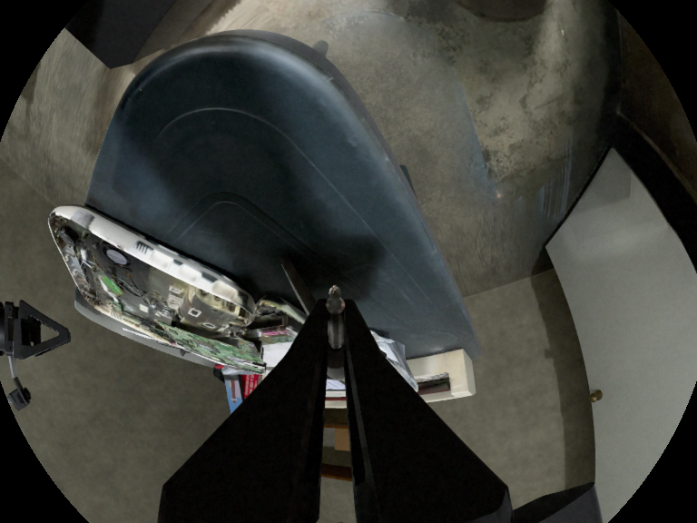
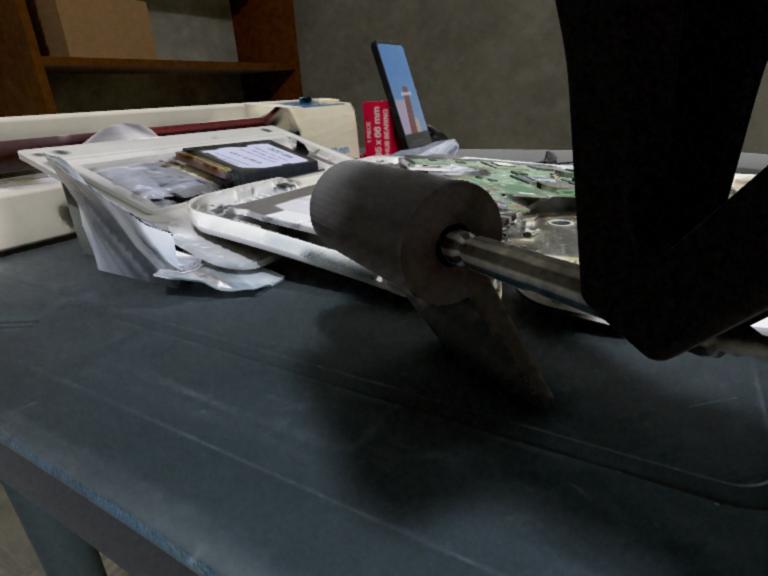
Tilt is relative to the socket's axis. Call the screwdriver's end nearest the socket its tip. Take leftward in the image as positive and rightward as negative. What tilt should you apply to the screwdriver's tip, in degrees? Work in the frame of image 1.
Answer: -2.8°

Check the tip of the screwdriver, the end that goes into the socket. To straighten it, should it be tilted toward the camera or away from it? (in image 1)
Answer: Toward the camera

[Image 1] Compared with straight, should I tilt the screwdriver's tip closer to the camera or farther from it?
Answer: Closer to the camera.

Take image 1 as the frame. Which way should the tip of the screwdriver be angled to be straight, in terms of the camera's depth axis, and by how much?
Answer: Toward the camera, 4.9°
